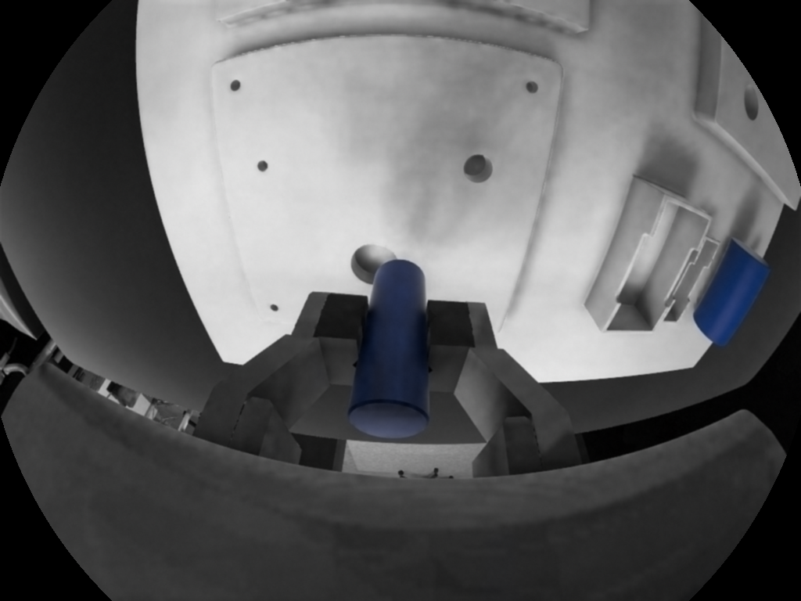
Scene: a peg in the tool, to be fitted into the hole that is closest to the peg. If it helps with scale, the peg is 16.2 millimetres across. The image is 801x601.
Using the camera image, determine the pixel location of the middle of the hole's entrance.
[374, 265]
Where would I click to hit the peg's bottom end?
[399, 280]
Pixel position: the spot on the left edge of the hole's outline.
[351, 262]
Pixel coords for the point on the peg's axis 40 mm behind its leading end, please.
[390, 386]
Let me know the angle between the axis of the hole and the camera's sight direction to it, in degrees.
32.2°
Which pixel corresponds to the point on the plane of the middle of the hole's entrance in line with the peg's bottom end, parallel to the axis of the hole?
[401, 260]
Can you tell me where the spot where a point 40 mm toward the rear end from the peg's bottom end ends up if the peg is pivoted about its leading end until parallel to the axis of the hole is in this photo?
[392, 386]
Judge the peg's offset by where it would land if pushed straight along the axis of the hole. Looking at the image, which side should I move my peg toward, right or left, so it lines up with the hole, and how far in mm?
Left, 9.2 mm
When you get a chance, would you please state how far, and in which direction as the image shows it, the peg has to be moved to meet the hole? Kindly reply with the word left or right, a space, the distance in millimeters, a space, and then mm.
left 9.2 mm
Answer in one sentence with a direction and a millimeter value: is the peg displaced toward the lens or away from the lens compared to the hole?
It is displaced 3.6 mm toward the lens.
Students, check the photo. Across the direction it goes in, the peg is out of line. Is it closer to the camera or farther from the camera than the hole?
Closer
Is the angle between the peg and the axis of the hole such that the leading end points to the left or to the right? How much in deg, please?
Right, 0.6°
